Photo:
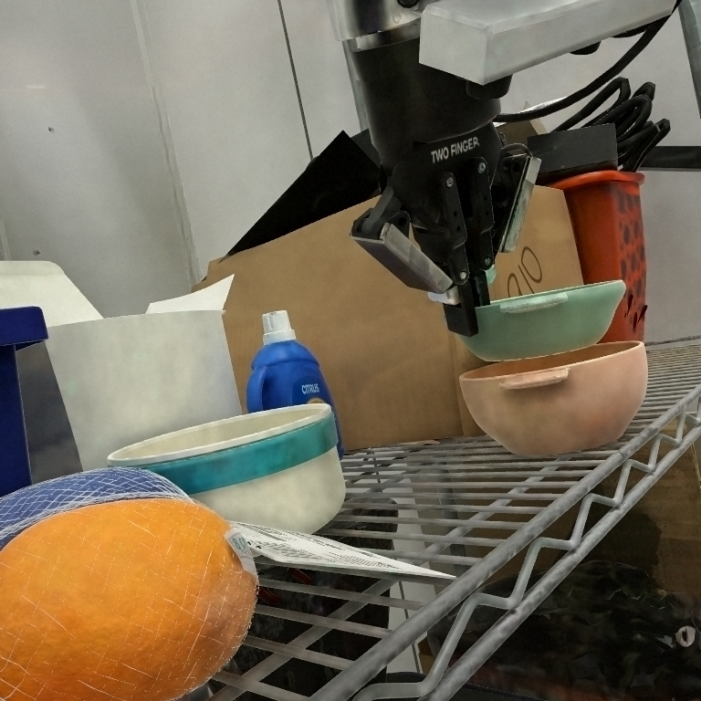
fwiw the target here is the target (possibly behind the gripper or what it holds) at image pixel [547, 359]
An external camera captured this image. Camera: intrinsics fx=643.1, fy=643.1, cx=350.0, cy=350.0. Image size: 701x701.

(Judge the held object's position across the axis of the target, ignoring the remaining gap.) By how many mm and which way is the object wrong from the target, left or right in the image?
4 mm left
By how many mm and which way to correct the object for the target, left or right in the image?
4 mm right
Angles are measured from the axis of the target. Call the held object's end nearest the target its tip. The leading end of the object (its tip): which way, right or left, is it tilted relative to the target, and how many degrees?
Left, 2°
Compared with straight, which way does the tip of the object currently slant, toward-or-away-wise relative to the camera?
Away from the camera
